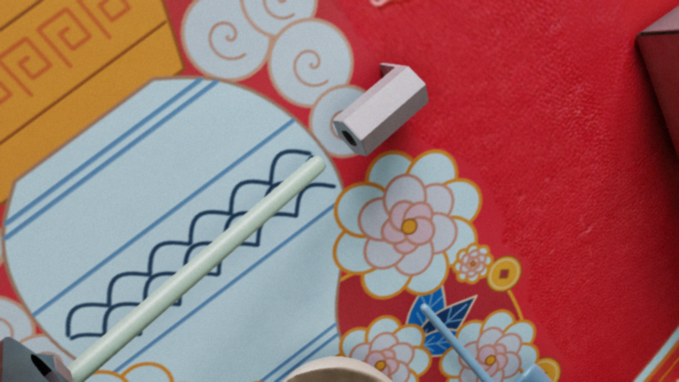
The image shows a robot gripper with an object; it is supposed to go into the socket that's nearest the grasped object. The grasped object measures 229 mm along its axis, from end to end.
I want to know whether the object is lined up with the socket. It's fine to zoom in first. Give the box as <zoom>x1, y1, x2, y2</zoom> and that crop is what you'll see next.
<zoom>260, 100, 370, 210</zoom>
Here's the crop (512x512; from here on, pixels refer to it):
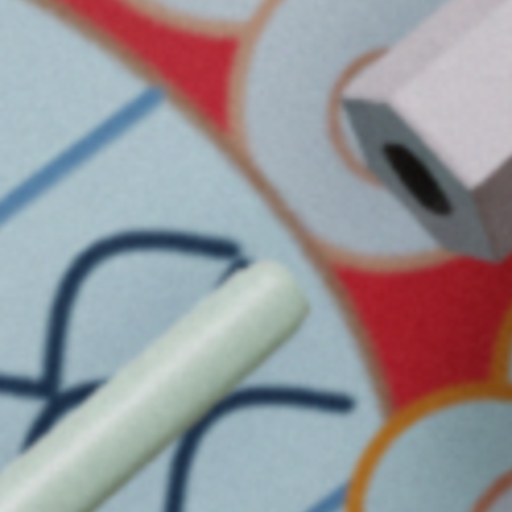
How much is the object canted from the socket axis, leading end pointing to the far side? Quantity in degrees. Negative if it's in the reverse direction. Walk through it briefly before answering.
If it were straight, the object would be seen about 77° from end-on
It's seen about 62° from end-on
Its back end leans 77 - 62 = 15° to the near side, so its leading end points to the far side
Answer: 15
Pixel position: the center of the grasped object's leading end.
(288, 283)
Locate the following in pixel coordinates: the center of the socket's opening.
(417, 179)
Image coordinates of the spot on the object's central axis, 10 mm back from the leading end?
(198, 362)
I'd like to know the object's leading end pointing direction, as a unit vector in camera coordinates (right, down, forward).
[0.65, -0.60, 0.46]
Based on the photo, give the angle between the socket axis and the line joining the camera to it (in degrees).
73
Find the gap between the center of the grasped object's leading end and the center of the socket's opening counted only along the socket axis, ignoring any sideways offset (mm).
12.9
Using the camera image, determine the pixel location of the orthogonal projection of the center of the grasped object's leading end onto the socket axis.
(292, 287)
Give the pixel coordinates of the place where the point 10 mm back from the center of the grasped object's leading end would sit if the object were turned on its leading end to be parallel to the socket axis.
(189, 369)
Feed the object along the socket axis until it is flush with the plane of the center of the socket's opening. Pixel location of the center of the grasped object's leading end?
(413, 175)
